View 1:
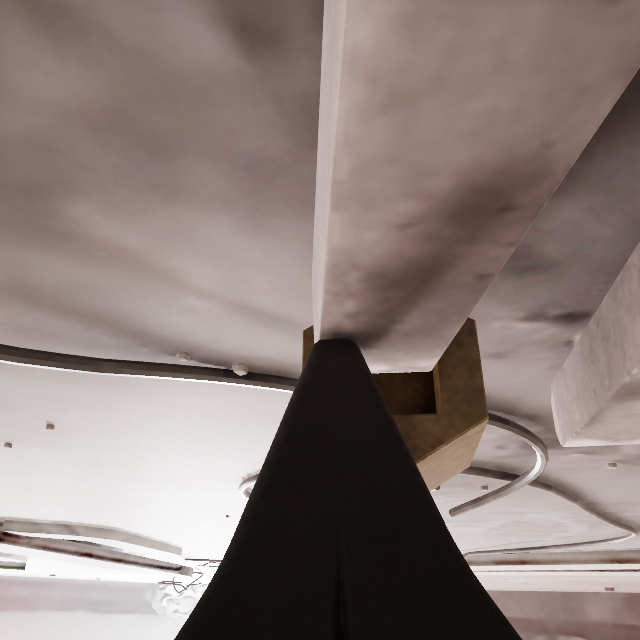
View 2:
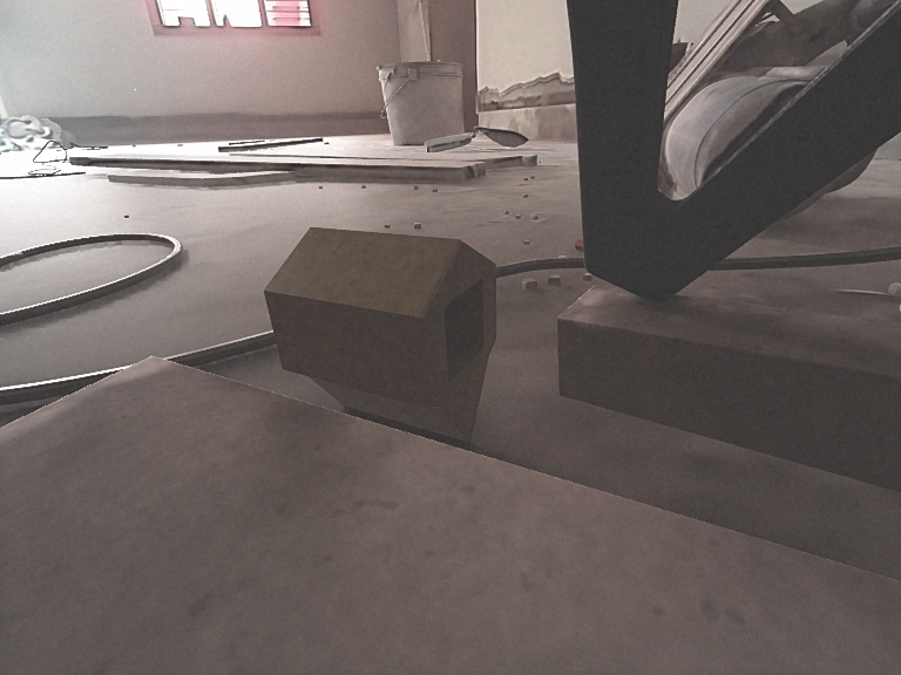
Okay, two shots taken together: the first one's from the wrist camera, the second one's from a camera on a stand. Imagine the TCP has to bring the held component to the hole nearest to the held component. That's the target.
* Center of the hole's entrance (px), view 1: (389, 370)
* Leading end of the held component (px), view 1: (369, 322)
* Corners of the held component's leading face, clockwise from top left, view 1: (311, 275), (419, 273), (431, 373), (315, 376)
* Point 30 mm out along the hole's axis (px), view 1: (380, 284)
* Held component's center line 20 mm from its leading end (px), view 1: (390, 250)
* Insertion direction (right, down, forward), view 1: [0.15, 0.45, 0.88]
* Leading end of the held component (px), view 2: (575, 338)
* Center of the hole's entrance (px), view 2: (466, 329)
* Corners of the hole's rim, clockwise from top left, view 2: (443, 307), (482, 278), (484, 347), (448, 384)
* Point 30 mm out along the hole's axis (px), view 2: (622, 357)
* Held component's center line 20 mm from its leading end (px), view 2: (694, 362)
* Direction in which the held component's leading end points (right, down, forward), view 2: [-0.78, -0.19, 0.60]
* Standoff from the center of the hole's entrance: 21.4 mm
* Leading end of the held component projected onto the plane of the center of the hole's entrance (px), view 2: (470, 321)
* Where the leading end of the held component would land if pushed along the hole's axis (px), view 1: (378, 376)
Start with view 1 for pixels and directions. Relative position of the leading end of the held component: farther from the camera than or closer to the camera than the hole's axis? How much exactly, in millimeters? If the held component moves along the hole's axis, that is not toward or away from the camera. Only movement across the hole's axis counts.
0.8 mm closer
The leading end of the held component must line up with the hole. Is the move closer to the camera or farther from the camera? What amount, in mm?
0.8 mm farther
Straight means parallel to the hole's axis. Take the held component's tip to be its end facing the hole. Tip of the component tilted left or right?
Left
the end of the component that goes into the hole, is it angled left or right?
left
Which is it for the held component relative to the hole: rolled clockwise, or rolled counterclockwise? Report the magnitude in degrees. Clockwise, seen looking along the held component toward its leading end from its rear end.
2° counterclockwise
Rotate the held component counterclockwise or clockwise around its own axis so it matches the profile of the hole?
Clockwise
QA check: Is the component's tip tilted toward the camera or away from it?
The tip is tilted 4° away from the camera.
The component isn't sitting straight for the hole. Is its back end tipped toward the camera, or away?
Toward
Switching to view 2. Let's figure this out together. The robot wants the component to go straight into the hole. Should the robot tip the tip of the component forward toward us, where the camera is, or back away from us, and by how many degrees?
Forward toward us, 11 degrees.
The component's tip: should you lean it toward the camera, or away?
toward
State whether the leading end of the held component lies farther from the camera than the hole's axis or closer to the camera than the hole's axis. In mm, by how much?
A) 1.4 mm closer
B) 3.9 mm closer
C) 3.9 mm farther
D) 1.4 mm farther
D
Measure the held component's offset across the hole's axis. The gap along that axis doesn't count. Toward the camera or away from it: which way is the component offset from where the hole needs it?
Away
